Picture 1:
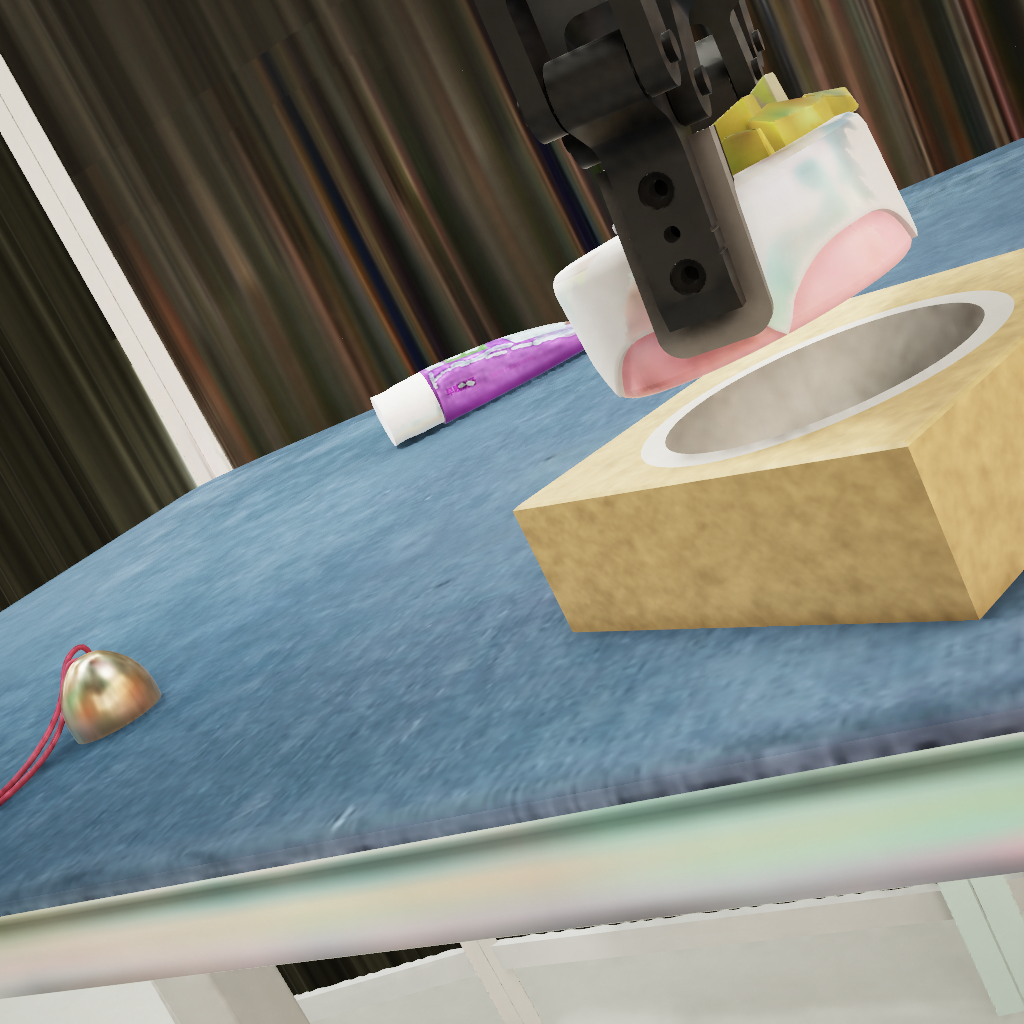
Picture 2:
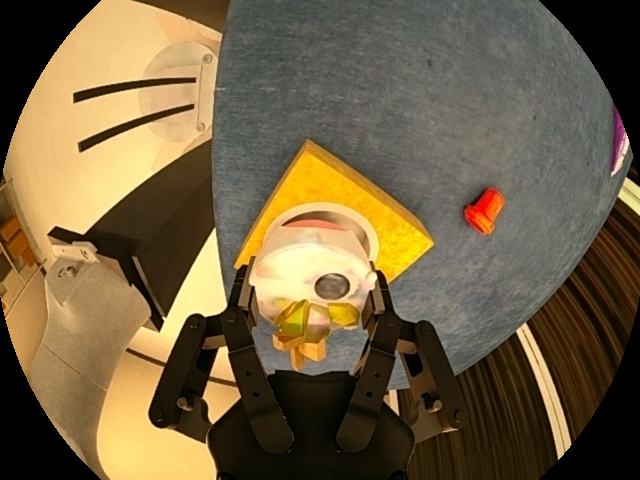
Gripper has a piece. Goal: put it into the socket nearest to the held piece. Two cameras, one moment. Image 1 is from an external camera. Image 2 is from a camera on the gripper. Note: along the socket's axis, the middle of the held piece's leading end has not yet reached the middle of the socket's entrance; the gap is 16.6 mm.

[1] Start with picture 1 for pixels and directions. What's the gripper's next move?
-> Swing the piece's rear end 4° right, pivoting on its leading end. Move the piece 6.1 mm right and 5.4 mm to the far side. Then guide it straight in.
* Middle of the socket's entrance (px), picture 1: (817, 376)
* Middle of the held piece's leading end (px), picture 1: (762, 322)
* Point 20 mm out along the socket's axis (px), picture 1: (781, 292)
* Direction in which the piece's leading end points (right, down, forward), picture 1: [0.49, 0.86, 0.17]
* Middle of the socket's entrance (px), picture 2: (320, 254)
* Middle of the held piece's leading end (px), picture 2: (311, 264)
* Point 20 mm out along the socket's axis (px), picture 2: (320, 274)
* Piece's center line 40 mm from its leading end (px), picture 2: (311, 314)
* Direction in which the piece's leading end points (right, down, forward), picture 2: [-0.03, -0.55, 0.83]
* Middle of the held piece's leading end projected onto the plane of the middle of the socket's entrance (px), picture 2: (312, 248)
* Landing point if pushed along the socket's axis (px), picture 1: (792, 393)
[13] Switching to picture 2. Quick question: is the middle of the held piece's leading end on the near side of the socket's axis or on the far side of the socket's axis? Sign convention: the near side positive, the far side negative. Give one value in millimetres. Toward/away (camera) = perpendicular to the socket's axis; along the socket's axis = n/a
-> 5.5
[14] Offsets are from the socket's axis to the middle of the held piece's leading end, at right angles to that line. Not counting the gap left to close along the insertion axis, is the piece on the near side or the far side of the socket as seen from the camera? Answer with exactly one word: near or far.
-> near
